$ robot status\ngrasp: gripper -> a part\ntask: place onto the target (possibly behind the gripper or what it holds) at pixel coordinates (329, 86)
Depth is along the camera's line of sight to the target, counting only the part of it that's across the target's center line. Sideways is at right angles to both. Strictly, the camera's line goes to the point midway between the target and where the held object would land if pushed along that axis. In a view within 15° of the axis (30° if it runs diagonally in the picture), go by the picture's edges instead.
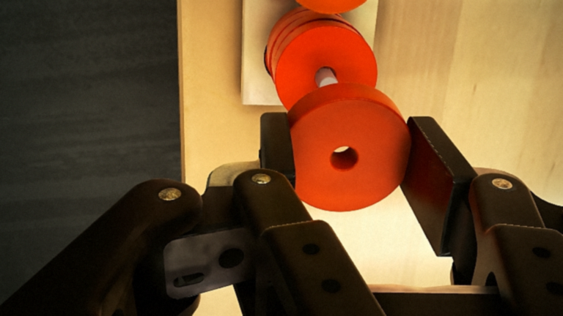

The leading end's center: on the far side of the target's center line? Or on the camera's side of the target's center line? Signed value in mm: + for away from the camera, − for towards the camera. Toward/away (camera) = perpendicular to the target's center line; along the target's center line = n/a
3.8

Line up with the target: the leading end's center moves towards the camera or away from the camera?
towards

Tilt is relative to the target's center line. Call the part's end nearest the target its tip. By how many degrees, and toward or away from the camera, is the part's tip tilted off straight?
5.3 degrees, toward the camera.

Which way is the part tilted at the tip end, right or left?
Right

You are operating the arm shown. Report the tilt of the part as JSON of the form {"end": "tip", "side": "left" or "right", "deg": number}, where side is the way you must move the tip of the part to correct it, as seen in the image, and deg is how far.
{"end": "tip", "side": "left", "deg": 4.6}

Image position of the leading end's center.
[341, 140]

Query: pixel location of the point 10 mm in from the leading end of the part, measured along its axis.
[346, 158]

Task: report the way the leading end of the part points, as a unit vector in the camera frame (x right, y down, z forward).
[-0.06, -0.52, 0.85]

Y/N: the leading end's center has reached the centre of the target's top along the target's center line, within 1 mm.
no

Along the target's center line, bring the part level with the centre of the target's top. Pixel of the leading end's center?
[322, 101]

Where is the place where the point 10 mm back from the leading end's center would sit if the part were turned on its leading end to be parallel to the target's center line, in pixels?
[347, 154]

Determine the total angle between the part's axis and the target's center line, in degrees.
7.0
